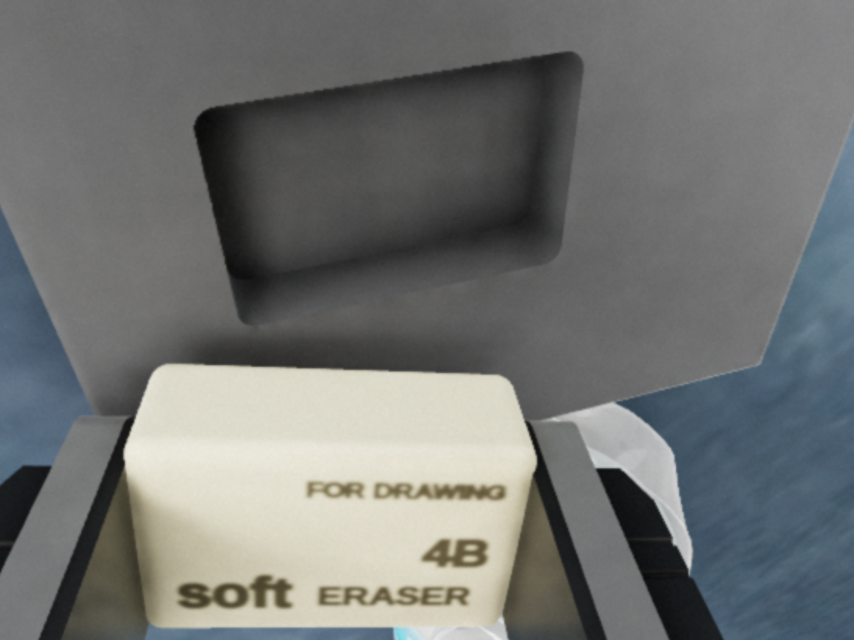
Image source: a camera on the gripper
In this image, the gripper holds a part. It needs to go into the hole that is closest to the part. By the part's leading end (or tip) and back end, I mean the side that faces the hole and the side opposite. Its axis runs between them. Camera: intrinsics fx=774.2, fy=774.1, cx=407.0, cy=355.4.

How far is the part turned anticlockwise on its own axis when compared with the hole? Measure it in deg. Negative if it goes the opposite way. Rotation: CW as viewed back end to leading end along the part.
-9
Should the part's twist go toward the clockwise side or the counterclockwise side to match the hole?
counterclockwise
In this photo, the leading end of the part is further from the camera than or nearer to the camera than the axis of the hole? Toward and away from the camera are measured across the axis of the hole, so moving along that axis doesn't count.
further
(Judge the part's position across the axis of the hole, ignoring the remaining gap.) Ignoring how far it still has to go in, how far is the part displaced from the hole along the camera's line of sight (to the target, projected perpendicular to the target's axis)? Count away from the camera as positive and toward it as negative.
+22 mm
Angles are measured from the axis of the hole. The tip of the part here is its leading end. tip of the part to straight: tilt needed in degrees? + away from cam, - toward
-13°
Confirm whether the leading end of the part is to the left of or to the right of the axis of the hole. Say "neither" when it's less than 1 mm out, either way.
left
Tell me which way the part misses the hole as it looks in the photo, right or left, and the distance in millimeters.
Left, 19 millimeters
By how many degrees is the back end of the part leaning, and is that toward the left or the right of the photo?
9°, toward the left.
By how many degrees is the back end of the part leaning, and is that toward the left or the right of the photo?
9°, toward the left.
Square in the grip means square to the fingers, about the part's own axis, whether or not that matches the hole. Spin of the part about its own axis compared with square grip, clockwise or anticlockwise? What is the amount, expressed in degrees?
clockwise, 1°
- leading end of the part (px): [332, 453]
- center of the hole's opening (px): [402, 197]
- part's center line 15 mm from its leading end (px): [332, 545]
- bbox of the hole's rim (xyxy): [189, 48, 586, 329]
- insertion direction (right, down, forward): [-0.29, -0.64, 0.71]
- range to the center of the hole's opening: 8.9 cm
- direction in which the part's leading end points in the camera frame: [-0.08, -0.53, 0.84]
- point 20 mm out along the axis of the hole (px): [464, 303]
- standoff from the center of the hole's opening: 1.2 cm
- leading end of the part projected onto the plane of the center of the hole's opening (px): [311, 384]
